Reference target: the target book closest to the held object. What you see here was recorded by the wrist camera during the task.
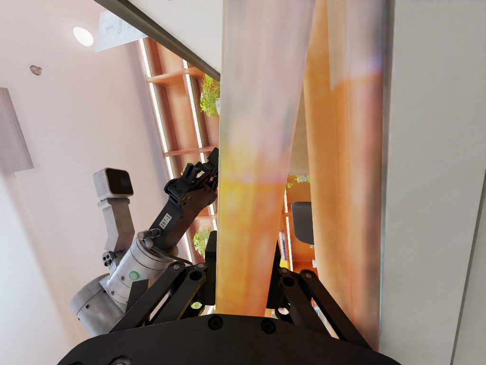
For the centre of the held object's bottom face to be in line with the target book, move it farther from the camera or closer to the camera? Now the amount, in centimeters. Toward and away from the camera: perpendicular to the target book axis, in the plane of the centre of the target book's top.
Hard to tell from this view: probably between 0.8 cm closer and 1.6 cm farther. I'd look again from closer, or from another side.
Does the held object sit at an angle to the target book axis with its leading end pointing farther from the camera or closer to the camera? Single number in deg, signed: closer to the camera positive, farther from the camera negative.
-16
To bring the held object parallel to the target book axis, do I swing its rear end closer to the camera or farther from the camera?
farther
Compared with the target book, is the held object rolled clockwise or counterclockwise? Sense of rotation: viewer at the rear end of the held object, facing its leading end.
clockwise
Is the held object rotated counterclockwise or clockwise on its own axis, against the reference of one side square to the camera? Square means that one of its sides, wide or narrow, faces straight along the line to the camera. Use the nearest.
clockwise
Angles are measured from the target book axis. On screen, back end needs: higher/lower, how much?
Lower, 8°
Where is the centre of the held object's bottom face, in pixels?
(258, 197)
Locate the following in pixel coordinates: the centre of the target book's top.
(318, 182)
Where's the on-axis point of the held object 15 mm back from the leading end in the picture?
(237, 196)
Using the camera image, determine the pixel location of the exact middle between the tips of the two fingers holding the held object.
(242, 249)
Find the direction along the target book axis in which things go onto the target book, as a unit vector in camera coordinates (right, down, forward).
[0.96, -0.08, -0.25]
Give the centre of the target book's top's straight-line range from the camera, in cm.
14.1 cm
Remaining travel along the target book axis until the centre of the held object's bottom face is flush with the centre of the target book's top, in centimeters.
4.1 cm
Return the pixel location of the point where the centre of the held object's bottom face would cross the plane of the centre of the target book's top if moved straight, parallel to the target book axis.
(319, 193)
